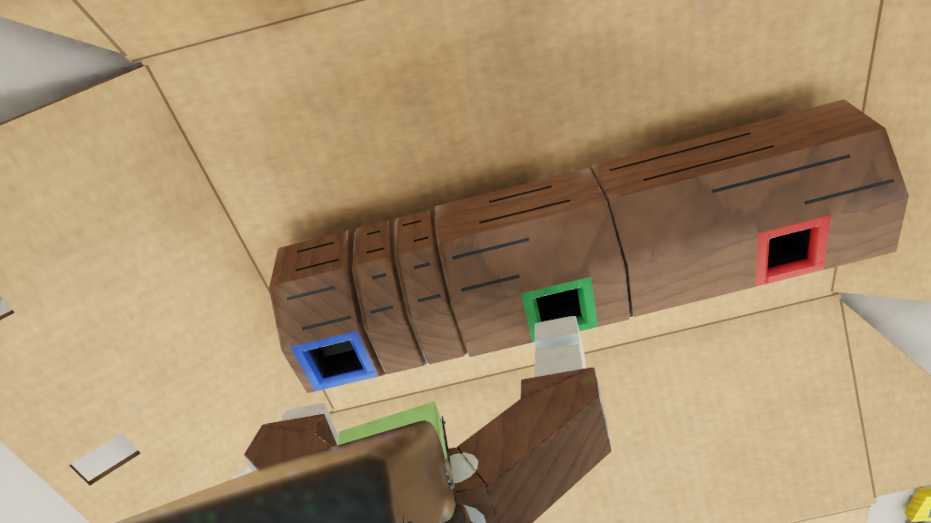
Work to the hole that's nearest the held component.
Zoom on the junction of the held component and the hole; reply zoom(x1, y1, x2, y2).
zoom(430, 230, 700, 500)
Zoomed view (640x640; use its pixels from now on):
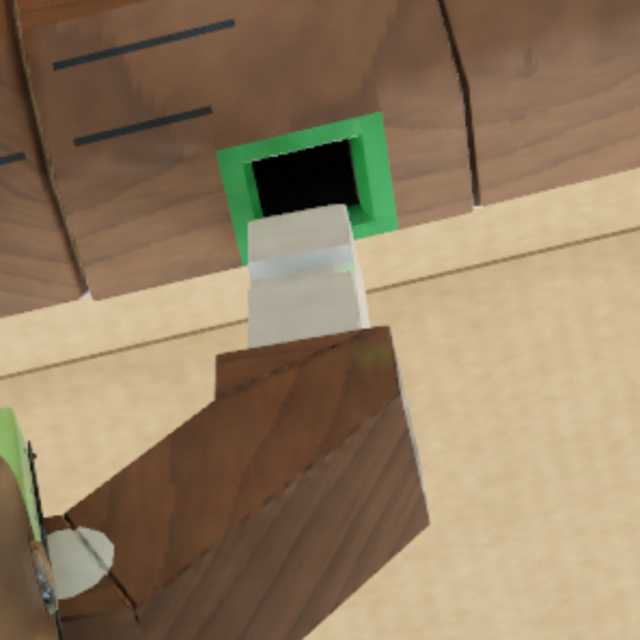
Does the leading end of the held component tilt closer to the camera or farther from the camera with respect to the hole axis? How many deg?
17° farther
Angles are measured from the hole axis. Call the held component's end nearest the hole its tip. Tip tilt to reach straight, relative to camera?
17° toward the camera.
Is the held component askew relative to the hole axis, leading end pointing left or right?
Right
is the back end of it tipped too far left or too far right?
left
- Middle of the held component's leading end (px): [305, 241]
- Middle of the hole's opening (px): [309, 192]
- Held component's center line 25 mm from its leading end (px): [313, 353]
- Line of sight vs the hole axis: 44°
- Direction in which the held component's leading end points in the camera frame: [0.10, -0.39, 0.91]
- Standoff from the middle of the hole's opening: 8 mm
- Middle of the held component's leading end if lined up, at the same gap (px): [324, 235]
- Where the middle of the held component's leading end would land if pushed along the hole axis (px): [291, 197]
